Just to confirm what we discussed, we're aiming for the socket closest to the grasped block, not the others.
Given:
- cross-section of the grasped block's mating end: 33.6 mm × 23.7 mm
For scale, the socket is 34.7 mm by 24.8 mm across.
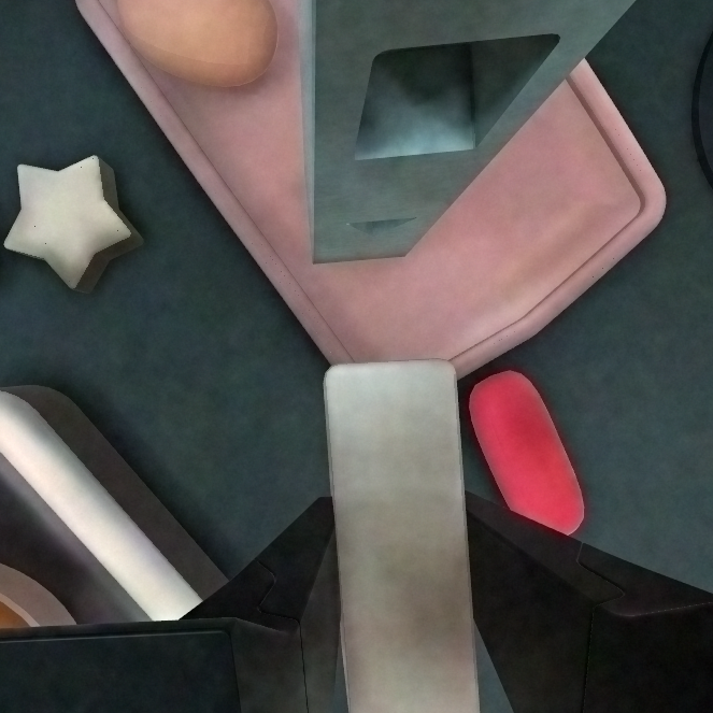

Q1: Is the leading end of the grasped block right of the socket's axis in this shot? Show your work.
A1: Leading end at (378, 363), socket at (436, 110)
Gap along the axis ≈ 41.1 mm
Pushed straight in, it lands at (363, 160)
Its miss has a component of 75.7 px left
Scale that way ≈ 5.59 px/mm
Offset = 75.7 / 5.59 = 13.5 mm
Final answer: no

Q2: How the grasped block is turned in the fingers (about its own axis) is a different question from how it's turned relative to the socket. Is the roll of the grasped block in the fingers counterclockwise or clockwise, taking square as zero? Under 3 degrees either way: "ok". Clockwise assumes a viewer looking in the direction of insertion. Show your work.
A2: Across its leading end, its midline runs from (324, 367) to (431, 360)
Square in the fingers, that would run from (324, 367) to (432, 360)
So it's rolled about 2° clockwise
Final answer: ok

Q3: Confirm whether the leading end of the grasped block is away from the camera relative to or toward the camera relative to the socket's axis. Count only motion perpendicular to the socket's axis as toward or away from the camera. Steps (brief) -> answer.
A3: Leading end at (378, 363), socket at (436, 110)
Gap along the axis ≈ 41.1 mm
Pushed straight in, it lands at (363, 160)
Its miss has a component of 36.3 px away from the camera
Scale that way ≈ 2.4 px/mm
Offset = 36.3 / 2.4 = 15.1 mm
Final answer: away

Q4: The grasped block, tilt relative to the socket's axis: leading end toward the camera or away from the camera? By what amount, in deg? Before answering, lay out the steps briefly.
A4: Leading end at (378, 363)
50 mm back along its center line: (393, 598)
If it were straight, that would be at (395, 592)
The difference has a component of 7.1 px toward the camera
At about 2.34 px/mm, that's 7.1 / 2.34 = 3.0 mm
Its rear end leans asin(3.0 / 50) = 3° that way, so its leading end points away from the camera
Final answer: 3 degrees away

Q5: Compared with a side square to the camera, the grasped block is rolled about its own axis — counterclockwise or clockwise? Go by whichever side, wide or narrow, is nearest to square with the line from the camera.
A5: clockwise
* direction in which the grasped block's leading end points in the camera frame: [-0.07, -1.00, -0.03]
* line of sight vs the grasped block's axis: 88 degrees
